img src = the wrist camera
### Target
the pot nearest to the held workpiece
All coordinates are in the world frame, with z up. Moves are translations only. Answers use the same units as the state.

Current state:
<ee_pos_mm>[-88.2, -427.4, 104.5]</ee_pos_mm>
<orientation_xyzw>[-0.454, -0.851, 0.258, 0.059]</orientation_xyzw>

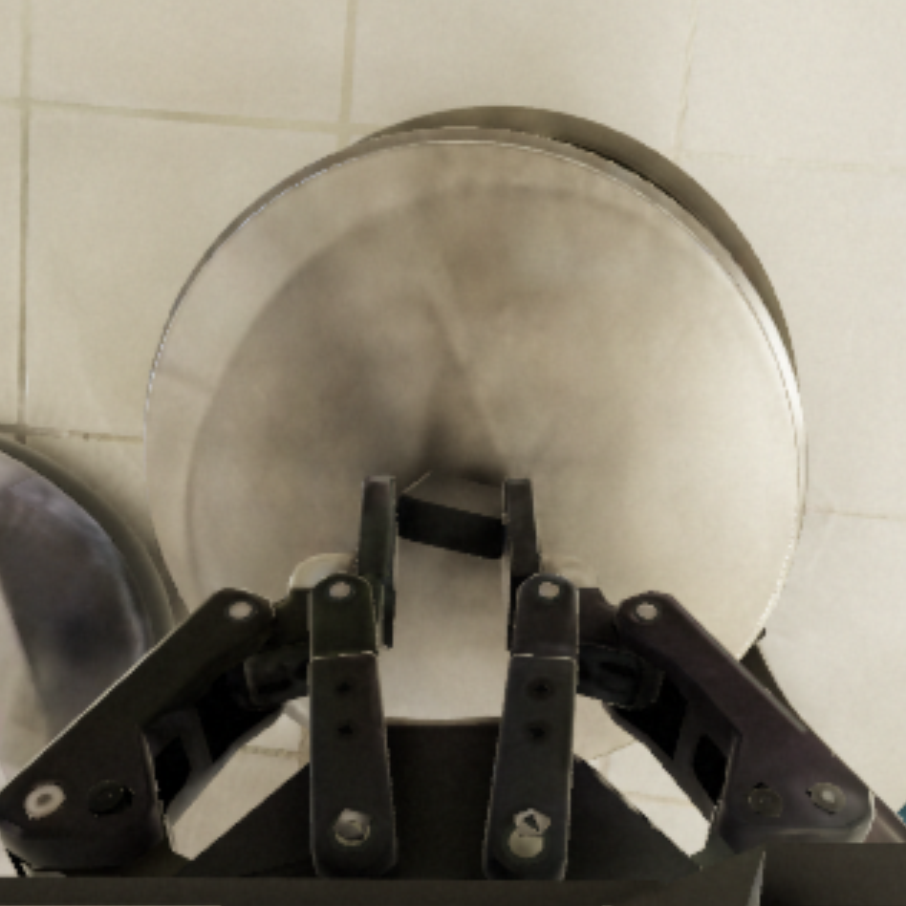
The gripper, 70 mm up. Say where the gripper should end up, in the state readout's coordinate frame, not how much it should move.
[-88.2, -427.4, 174.5]
